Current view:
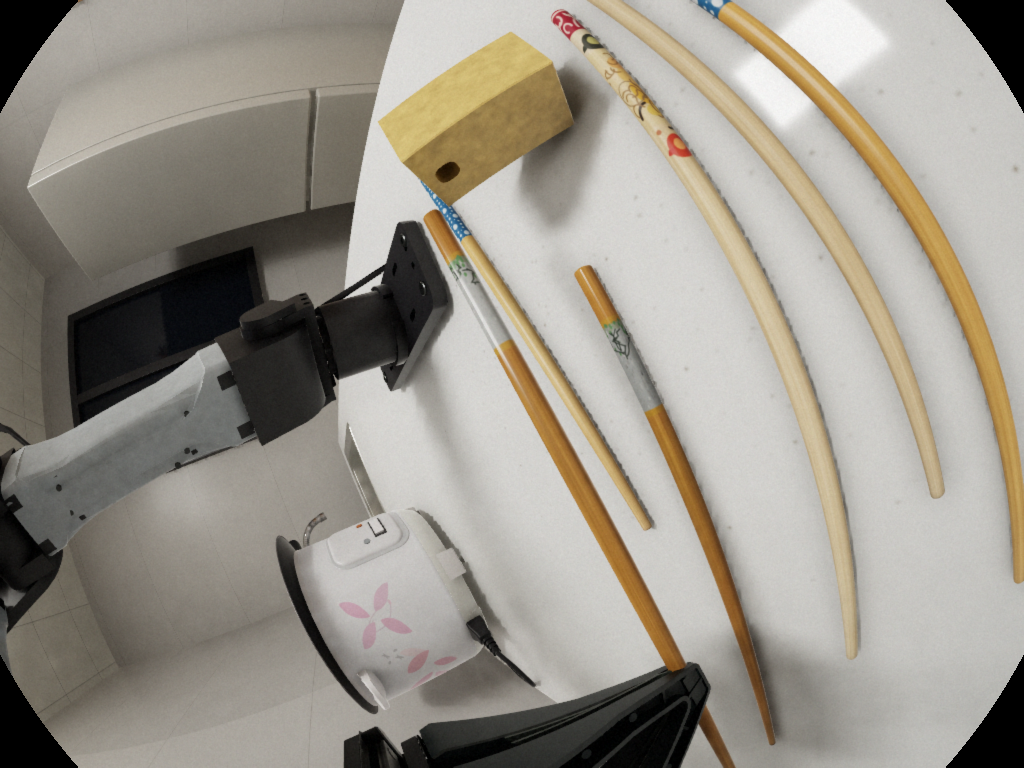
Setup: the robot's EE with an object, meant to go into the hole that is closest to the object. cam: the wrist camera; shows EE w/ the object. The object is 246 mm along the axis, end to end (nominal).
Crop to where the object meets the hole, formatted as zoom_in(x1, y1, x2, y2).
zoom_in(370, 140, 520, 290)
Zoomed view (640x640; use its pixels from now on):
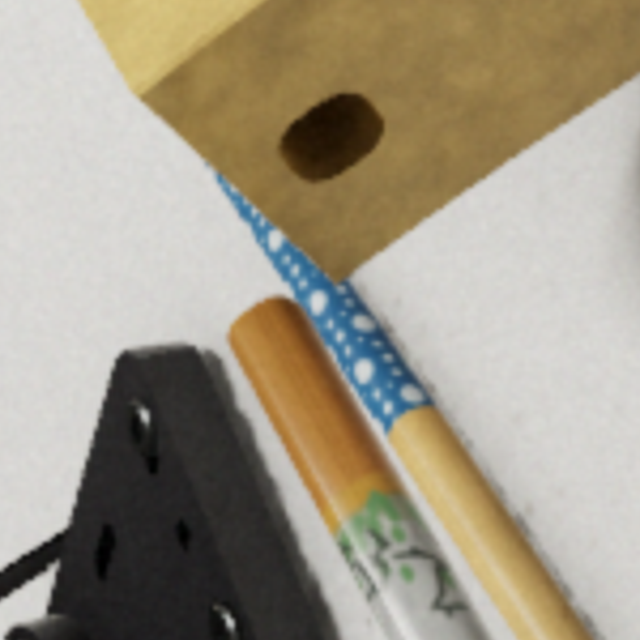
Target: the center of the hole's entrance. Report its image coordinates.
(332, 138)
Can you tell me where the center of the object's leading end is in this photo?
(264, 322)
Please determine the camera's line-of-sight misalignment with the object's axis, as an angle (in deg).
50 degrees
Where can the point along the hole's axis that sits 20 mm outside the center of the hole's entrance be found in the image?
(441, 301)
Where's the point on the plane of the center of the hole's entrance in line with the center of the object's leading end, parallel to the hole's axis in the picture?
(254, 305)
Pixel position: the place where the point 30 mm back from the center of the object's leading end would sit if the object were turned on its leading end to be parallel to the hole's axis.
(416, 588)
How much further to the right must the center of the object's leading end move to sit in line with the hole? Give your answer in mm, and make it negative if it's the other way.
+12.3
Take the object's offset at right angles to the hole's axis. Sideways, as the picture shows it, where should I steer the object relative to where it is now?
Further right
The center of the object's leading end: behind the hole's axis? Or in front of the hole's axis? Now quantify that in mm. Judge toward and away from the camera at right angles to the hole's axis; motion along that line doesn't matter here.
behind, 12.8 mm
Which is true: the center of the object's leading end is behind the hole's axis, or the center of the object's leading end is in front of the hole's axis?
behind
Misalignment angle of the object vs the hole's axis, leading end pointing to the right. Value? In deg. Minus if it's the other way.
0
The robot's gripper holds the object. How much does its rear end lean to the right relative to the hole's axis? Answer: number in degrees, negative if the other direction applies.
0
